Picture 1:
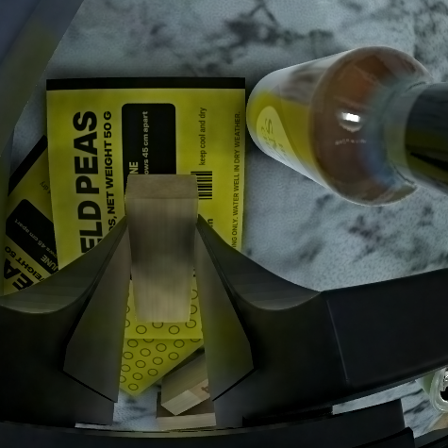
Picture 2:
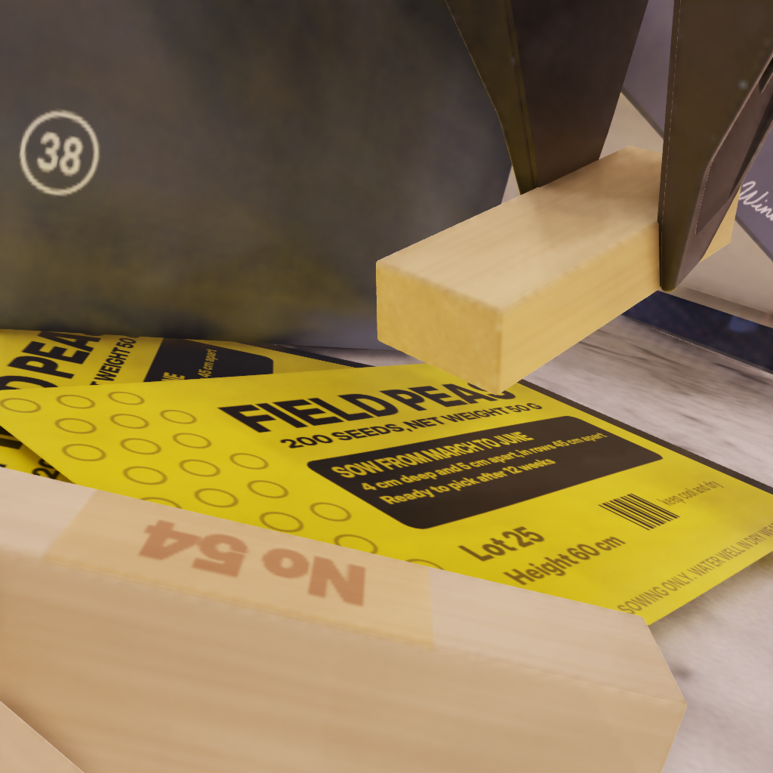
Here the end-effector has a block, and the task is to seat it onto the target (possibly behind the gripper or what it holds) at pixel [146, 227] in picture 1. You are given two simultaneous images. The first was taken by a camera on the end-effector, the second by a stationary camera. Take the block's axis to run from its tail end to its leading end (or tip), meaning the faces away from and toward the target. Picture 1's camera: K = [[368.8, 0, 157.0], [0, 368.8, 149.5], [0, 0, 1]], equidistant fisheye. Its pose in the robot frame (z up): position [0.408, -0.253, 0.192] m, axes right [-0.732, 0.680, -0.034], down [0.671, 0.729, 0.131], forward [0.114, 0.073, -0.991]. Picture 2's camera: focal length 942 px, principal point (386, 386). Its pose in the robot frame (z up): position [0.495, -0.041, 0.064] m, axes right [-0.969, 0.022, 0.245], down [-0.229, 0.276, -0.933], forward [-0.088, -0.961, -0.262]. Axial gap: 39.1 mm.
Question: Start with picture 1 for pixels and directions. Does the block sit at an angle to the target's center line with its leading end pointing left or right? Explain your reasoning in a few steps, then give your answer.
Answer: Leading end at (162, 246)
10 mm back along its center line: (162, 263)
If it were straight, that would be at (162, 255)
The difference has a component of 1.3 px right
At about 2.46 px/mm, that's 1.3 / 2.46 = 0.5 mm
Its tail end leans asin(0.5 / 10) = 3° that way, so its leading end points left
Answer: left
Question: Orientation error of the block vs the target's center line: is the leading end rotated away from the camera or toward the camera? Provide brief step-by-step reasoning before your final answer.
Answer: Leading end at (162, 246)
10 mm back along its center line: (162, 263)
If it were straight, that would be at (162, 255)
The difference has a component of 8.3 px away from the camera
At about 2.21 px/mm, that's 8.3 / 2.21 = 3.8 mm
Its tail end leans asin(3.8 / 10) = 22° that way, so its leading end points toward the camera
Answer: toward
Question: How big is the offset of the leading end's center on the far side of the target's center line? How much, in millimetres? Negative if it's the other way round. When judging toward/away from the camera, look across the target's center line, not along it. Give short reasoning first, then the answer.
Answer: Picture 1: leading end at (162, 246), target at (146, 227)
Picture 2: leading end at (569, 288), target at (455, 466)
Let g be the gap along the axis, d the offset away from picture 1's camera, and s the offset to the right in picture 1
s ≈ 8.8 mm
In picture 1 it looks 6.7 mm out along the axis: 0.34 g + 0.94 d - 0.06 s = 6.7
In picture 2 it looks 36.9 mm out along the axis: 0.95 g - 0.25 d - 0.2 s = 36.9
Solving: g = 39.0 mm, d = -6.4 mm
Answer: -6.4
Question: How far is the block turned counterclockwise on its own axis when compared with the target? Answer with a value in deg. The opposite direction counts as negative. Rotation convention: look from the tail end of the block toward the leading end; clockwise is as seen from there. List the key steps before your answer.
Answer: Across its leading end, its midline runs from (133, 245) to (192, 246)
Matched to the target, that would run from (133, 246) to (192, 245)
So it's rolled about 1° clockwise
Answer: -1
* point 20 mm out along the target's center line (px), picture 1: (143, 241)
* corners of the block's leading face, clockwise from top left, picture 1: (128, 173), (196, 173), (188, 298), (137, 298)
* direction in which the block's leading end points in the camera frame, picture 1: [0.02, -0.50, 0.87]
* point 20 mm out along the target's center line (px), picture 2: (483, 369)
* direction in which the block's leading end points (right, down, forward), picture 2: [0.01, 0.84, 0.54]
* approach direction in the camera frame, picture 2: [-0.24, 0.93, 0.26]
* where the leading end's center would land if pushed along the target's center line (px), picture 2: (509, 482)
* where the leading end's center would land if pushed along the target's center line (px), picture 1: (164, 218)
